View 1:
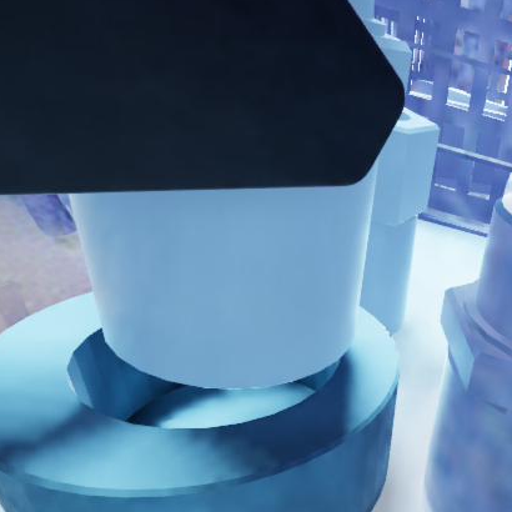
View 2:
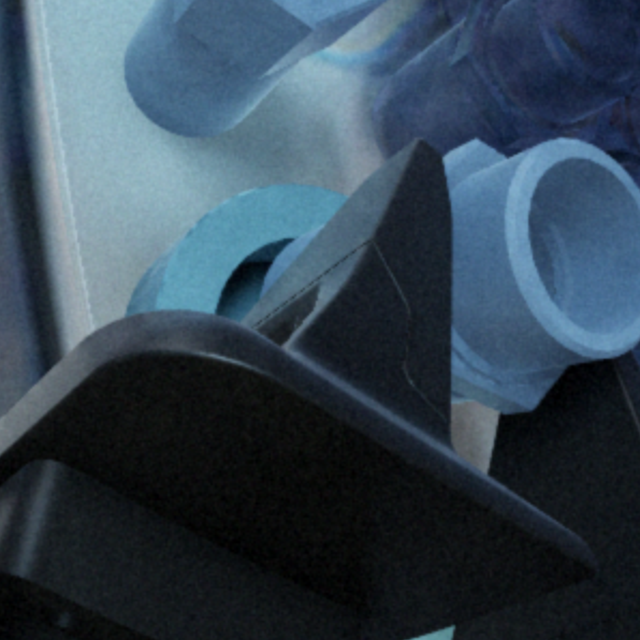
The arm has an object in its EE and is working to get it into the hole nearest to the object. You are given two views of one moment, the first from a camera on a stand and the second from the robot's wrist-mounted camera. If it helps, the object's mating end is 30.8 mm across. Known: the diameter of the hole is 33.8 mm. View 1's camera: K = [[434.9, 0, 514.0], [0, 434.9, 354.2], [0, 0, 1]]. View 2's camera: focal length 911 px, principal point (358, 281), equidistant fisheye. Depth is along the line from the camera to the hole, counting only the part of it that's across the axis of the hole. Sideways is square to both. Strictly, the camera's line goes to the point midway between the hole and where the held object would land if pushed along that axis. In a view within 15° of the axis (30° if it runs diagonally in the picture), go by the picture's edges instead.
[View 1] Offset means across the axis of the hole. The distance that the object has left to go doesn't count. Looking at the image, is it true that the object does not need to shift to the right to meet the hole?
Yes
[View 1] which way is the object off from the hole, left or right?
right
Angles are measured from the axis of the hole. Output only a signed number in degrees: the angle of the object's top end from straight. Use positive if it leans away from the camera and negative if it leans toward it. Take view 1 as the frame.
-4
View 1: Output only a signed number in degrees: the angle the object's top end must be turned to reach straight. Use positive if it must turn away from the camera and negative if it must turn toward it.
4
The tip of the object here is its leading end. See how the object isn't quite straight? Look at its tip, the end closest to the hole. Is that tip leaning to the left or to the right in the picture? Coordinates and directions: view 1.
Left
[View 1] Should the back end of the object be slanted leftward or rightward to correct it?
It should be slanted leftward.
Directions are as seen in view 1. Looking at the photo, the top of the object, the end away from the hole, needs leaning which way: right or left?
left
